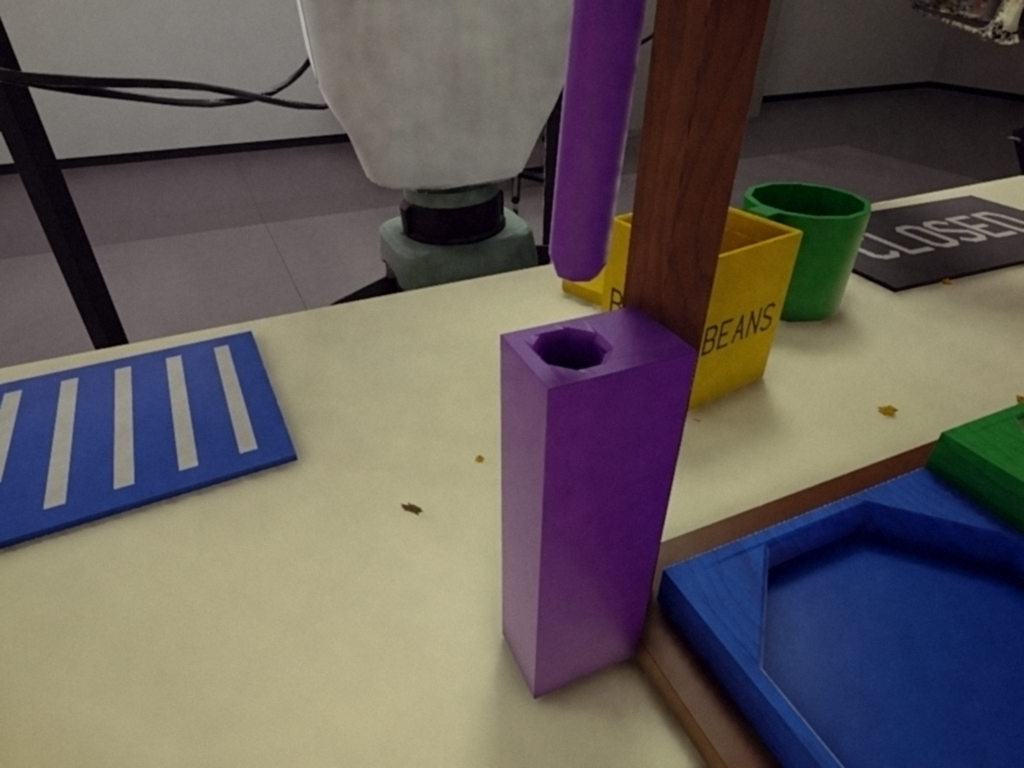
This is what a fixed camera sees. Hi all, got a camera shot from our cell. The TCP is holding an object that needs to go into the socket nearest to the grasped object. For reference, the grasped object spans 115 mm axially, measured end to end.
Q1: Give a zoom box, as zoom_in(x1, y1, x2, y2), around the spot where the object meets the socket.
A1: zoom_in(420, 60, 840, 480)
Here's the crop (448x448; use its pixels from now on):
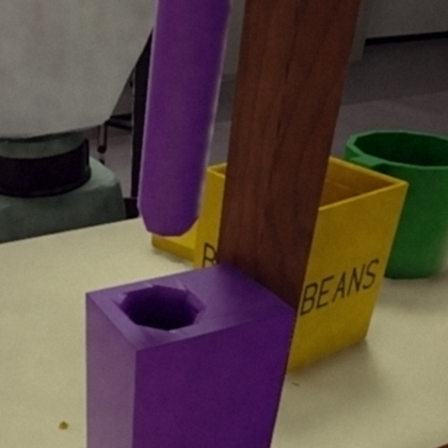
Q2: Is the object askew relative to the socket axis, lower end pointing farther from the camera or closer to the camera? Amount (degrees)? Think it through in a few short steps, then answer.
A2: Lower end at x=166, y=228
20 mm back along its center line: x=182, y=94
If it were straight, that would be at x=175, y=93
The difference has a component of 0.4 px closer to the camera
At about 1.72 px/mm, that's 0.4 / 1.72 = 0.2 mm
Its top leans asin(0.2 / 20) = 1° that way, so its lower end points farther from the camera
Final answer: 1° farther
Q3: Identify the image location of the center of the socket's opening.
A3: x=162, y=306
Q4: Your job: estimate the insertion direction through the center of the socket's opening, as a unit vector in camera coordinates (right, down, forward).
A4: [0.00, 0.83, 0.56]
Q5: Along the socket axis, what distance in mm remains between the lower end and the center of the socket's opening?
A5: 14.3 mm
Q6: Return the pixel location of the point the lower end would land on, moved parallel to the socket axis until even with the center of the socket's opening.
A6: x=161, y=308
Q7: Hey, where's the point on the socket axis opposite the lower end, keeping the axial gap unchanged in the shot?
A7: x=168, y=227
